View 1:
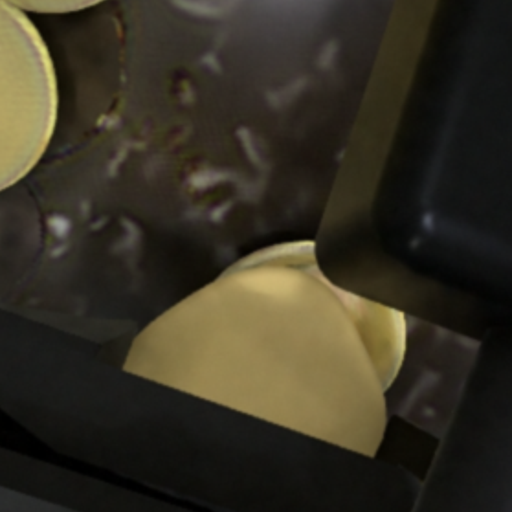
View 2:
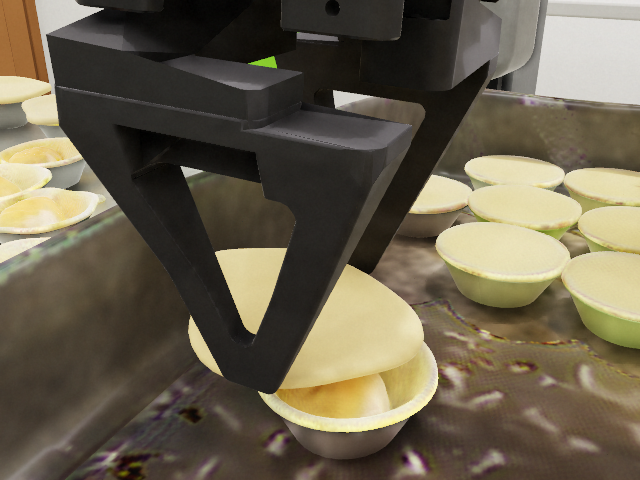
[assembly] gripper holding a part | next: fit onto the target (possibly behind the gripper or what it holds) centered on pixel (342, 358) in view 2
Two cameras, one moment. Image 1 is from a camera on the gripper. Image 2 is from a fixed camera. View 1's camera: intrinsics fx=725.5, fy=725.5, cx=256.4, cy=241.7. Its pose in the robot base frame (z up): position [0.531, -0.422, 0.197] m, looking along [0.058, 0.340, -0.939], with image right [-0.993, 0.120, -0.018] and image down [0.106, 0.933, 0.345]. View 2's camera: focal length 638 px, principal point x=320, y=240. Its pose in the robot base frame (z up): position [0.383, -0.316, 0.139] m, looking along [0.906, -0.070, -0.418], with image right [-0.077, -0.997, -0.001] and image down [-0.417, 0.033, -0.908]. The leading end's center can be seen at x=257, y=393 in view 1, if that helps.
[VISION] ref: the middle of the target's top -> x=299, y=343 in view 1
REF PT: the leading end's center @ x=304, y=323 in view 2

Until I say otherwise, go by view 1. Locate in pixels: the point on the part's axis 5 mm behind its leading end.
x=256, y=403
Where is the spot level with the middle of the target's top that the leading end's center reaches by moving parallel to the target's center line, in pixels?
x=257, y=383
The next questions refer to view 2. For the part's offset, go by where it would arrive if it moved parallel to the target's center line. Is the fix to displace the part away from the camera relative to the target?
No
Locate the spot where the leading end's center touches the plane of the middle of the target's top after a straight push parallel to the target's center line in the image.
x=304, y=336
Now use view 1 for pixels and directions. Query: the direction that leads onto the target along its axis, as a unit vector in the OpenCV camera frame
[0.02, -0.34, 0.94]
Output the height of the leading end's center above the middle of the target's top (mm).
5
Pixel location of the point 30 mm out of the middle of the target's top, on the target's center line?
x=305, y=409
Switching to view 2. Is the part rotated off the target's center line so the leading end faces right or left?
Left
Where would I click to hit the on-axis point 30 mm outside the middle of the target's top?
x=344, y=264
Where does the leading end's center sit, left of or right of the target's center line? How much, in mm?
11 mm left
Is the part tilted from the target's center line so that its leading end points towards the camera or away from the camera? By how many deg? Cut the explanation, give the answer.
1° away
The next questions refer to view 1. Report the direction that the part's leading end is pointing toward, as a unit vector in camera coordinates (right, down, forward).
[0.01, -0.29, 0.96]
